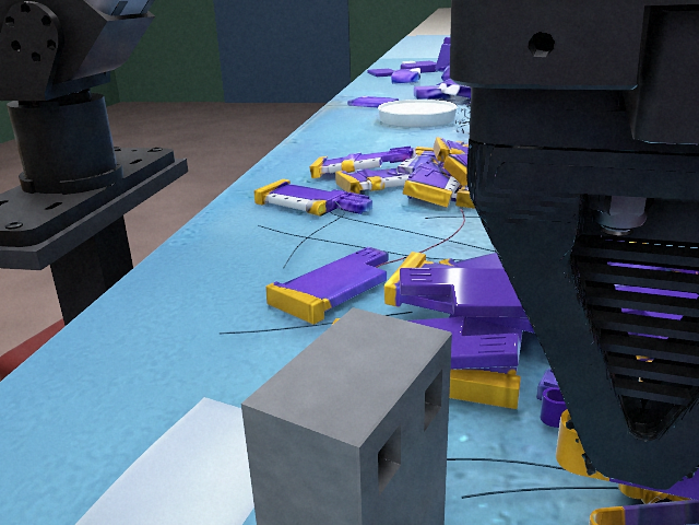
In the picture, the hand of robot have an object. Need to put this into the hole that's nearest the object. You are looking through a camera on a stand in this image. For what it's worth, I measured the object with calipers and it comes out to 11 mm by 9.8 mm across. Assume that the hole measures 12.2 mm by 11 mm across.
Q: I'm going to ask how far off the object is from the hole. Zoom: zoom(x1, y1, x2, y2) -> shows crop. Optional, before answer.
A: zoom(350, 235, 640, 525)
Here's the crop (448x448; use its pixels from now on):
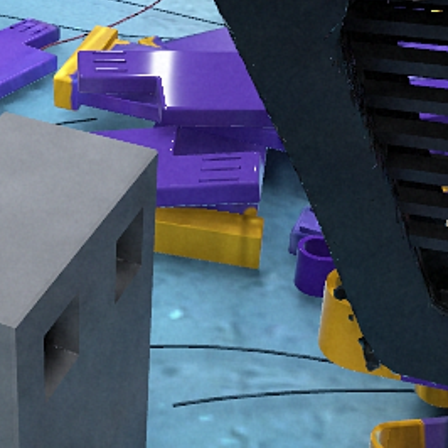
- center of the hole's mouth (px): (129, 254)
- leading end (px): (321, 310)
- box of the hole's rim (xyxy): [115, 205, 143, 304]
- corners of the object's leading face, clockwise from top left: (326, 265), (324, 295), (316, 356), (318, 325)
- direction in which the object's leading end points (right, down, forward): [-0.94, -0.11, 0.32]
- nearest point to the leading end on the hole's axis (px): (324, 315)
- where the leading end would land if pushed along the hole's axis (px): (122, 249)
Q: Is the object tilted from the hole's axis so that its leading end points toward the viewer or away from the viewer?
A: toward
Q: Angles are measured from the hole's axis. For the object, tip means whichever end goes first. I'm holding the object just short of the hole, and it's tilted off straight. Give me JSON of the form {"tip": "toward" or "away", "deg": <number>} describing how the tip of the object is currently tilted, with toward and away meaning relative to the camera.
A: {"tip": "toward", "deg": 8}
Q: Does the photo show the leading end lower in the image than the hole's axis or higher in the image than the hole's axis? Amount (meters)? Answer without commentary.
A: 0.000 m
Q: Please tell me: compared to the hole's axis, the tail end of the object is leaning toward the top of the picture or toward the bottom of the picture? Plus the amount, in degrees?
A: up, 6 deg
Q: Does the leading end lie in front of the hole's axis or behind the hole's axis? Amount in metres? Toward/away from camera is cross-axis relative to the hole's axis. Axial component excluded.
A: in front, 0.004 m
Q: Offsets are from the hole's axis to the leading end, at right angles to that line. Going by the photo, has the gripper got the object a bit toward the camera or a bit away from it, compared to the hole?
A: A bit toward the camera, 4 mm.
